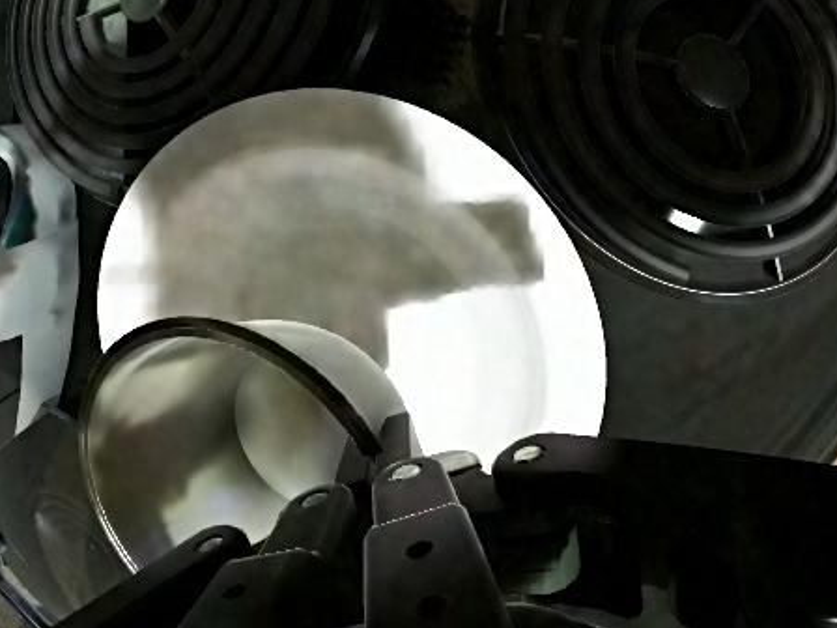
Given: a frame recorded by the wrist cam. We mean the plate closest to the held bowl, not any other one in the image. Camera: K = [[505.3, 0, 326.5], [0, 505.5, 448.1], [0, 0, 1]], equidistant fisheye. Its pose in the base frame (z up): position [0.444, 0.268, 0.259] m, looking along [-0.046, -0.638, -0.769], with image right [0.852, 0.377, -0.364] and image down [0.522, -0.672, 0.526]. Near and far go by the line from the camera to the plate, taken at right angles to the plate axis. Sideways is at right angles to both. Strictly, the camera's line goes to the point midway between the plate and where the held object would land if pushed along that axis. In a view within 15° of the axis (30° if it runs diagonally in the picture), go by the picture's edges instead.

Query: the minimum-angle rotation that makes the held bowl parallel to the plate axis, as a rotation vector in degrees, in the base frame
[5, 5, 0]
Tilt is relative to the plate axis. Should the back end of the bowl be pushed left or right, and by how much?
Right, 6°
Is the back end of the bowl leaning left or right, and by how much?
Left, 6°
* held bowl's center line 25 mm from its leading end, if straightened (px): (282, 472)
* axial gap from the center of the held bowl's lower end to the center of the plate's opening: 36.0 mm
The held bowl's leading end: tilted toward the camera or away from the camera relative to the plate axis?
away
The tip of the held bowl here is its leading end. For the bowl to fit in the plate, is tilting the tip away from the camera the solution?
No
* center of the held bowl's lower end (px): (313, 431)
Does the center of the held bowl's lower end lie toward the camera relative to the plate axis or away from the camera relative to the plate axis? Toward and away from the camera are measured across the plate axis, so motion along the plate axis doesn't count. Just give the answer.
toward
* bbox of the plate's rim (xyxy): [117, 136, 553, 561]
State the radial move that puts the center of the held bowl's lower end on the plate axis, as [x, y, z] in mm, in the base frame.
[-17.1, -10.8, 0.0]
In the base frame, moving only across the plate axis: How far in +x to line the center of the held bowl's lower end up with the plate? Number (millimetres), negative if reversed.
-17.1
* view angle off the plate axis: 36°
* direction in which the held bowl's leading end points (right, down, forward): [0.41, -0.41, 0.82]
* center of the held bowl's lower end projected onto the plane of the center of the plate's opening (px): (347, 386)
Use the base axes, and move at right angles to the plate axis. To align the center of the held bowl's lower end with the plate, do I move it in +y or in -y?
-y
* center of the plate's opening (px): (302, 384)
